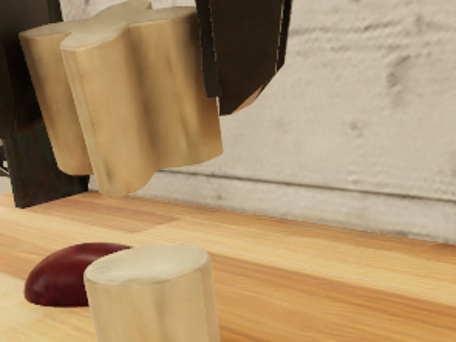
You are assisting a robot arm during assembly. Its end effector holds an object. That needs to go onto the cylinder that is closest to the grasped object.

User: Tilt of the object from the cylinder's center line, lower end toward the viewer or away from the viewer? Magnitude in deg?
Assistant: away, 12°
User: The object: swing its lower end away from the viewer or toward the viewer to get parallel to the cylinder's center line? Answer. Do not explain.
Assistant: toward
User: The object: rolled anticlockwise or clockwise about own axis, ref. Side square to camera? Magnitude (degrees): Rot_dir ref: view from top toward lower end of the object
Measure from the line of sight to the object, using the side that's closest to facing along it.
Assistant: anticlockwise, 26°
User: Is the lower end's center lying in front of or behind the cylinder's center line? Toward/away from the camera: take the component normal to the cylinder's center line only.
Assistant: in front
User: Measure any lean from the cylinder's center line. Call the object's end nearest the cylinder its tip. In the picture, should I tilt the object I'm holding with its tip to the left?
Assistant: Yes
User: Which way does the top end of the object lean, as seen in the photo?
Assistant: Left
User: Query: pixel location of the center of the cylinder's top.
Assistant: (146, 262)
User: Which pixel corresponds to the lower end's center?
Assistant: (139, 161)
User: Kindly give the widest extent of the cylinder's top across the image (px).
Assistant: 128 px
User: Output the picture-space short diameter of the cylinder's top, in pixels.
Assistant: 38 px
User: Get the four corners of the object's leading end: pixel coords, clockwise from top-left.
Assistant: (55, 168), (160, 128), (227, 153), (113, 201)
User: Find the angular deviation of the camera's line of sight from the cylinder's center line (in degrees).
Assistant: 73°
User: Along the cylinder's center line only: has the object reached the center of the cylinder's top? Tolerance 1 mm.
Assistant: no
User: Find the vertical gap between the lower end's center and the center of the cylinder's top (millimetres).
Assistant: 23 mm
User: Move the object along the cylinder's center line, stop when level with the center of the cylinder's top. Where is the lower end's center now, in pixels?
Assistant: (156, 274)
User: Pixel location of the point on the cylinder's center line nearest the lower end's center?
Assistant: (129, 155)
